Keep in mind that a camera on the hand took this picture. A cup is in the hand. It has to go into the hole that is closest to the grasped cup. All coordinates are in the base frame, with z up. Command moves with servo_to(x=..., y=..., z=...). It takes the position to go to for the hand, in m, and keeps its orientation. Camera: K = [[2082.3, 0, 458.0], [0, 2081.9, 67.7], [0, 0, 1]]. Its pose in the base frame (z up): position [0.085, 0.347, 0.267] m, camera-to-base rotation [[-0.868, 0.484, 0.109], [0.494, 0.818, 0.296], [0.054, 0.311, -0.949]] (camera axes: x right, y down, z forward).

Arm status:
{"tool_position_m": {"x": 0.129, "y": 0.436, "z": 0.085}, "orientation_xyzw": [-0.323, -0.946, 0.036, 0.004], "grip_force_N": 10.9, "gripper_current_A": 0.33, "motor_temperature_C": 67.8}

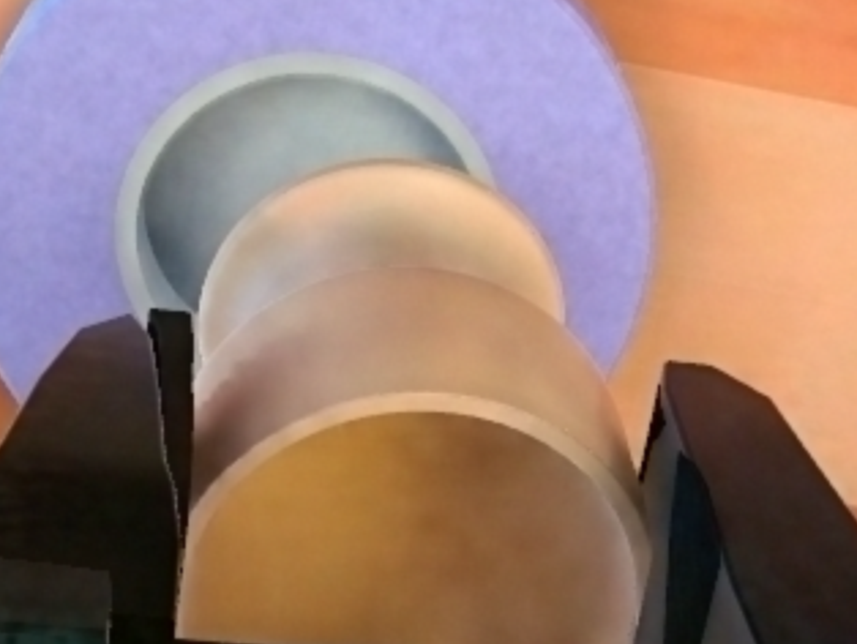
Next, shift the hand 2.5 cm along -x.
servo_to(x=0.104, y=0.436, z=0.085)
